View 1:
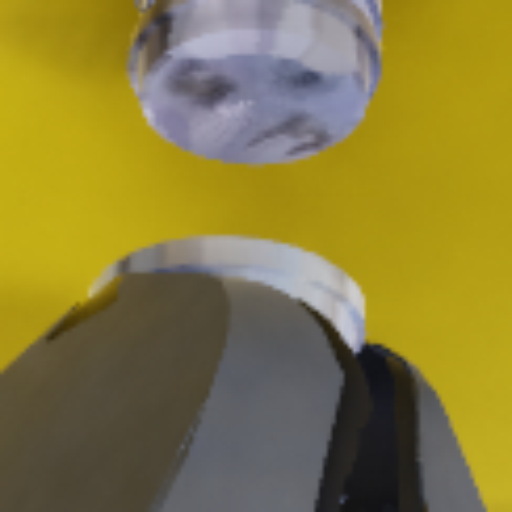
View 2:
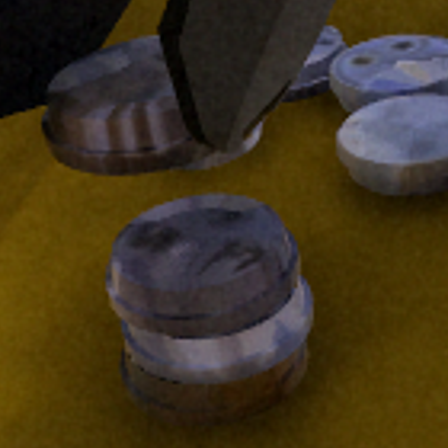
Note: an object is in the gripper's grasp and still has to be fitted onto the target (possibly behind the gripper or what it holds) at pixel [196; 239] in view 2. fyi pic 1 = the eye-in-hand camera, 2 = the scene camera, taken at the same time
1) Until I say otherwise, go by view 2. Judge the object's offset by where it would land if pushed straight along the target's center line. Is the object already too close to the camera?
Yes

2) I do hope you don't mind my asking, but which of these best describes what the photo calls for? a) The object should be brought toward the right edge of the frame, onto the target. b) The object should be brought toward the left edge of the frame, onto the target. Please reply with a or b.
a

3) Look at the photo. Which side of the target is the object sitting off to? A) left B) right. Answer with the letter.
A
